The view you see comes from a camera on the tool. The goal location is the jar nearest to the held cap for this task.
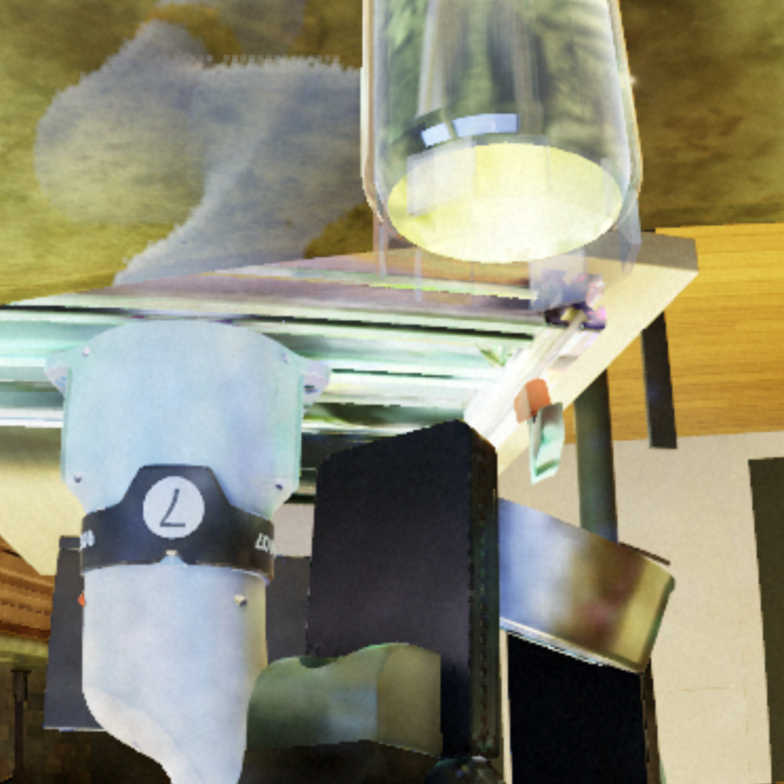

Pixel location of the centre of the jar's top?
(506,260)

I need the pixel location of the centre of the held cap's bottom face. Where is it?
(517,528)

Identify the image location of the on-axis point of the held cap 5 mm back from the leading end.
(505,563)

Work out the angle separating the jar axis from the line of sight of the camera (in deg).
63°

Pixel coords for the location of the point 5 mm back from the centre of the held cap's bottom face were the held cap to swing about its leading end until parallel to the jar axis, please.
(519,565)

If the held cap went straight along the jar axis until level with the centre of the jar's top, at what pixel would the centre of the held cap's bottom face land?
(507,265)

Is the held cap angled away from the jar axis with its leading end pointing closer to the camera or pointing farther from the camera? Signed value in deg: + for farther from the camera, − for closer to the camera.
-4

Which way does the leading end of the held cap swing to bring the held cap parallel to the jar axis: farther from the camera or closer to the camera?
farther

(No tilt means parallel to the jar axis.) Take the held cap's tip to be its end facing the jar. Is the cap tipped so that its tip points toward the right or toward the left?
Its tip points toward the right.

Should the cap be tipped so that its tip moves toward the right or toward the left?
Its tip should move toward the left.
